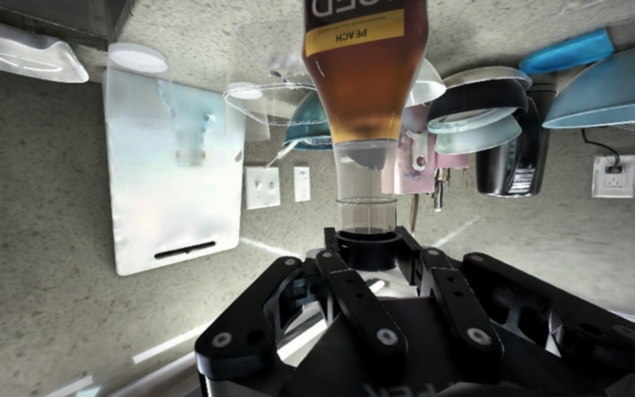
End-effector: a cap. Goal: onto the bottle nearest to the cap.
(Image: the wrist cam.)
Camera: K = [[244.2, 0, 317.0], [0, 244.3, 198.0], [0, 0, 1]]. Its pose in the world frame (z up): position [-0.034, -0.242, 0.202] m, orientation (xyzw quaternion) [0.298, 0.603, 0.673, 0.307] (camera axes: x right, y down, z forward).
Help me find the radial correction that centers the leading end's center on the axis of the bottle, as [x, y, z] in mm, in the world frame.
[3.2, 3.3, 0.0]

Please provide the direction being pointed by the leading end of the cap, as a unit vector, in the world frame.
[0.00, 0.01, -1.00]

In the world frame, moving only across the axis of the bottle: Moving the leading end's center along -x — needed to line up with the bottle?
no

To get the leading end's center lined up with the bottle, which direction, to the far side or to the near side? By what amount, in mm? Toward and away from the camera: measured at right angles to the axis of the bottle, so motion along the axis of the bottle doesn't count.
Can't tell exactly from this view: somewhere between 1 mm to the near side and 12 mm to the far side. A closer look or another angle would help.

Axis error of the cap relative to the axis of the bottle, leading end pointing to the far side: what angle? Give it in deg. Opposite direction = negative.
0

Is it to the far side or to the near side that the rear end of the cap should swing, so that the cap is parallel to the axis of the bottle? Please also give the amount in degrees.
0°
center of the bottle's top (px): (366, 227)
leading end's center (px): (367, 233)
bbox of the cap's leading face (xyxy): [334, 226, 401, 242]
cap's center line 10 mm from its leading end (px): (367, 249)
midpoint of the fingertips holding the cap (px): (362, 239)
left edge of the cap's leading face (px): (334, 233)
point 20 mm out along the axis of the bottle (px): (366, 257)
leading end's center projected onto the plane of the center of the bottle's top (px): (367, 228)
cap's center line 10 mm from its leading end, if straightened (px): (367, 249)
